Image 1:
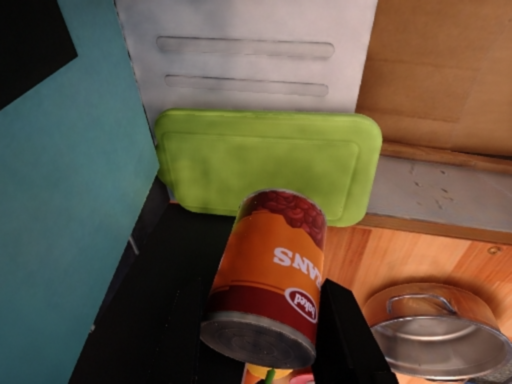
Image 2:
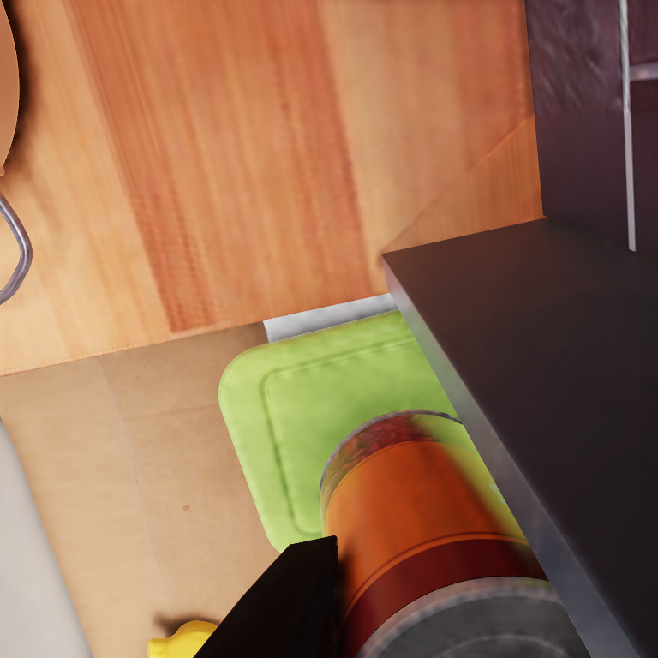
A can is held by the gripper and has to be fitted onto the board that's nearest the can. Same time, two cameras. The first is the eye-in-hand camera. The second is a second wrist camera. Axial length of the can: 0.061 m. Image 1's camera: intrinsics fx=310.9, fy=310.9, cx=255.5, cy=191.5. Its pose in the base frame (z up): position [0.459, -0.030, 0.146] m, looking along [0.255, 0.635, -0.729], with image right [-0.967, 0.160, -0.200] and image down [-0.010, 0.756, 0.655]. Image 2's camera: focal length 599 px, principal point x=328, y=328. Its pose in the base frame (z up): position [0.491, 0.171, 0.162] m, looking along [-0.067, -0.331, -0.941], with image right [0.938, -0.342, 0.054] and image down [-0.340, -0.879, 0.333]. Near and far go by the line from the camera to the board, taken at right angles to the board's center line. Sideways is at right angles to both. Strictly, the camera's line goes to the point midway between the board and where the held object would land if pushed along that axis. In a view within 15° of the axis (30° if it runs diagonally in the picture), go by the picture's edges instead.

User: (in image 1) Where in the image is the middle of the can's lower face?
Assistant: x=281, y=219
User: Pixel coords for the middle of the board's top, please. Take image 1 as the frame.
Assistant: x=254, y=177
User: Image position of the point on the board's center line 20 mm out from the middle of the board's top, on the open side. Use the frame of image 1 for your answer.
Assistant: x=246, y=200
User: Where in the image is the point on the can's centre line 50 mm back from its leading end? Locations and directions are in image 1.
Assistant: x=260, y=316
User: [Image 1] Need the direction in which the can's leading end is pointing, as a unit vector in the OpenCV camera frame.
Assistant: [0.22, -0.70, 0.68]
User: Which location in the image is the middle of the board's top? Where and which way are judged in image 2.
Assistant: x=459, y=423
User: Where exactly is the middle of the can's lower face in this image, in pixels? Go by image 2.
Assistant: x=409, y=492
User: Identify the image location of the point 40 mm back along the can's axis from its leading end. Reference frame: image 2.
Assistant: x=453, y=611
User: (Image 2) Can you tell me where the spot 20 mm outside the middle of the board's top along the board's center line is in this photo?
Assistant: x=480, y=461
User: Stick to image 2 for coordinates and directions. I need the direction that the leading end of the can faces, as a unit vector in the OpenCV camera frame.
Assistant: [-0.07, -0.27, 0.96]
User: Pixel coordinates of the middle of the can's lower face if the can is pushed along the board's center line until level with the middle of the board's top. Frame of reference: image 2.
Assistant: x=391, y=433
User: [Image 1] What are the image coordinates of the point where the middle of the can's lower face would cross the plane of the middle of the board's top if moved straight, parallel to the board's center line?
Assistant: x=288, y=182
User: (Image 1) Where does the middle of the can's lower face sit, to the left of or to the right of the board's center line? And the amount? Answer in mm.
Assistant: right, 19.7 mm
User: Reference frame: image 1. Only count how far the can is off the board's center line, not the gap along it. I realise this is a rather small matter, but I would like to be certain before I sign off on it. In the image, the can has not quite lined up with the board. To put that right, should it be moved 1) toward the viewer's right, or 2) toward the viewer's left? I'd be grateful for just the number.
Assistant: 2
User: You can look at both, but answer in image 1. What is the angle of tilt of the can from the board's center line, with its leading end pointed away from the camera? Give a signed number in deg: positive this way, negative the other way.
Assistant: -4.0
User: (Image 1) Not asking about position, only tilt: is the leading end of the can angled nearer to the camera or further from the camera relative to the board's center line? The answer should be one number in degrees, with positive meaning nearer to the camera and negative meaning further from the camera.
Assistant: 4.0
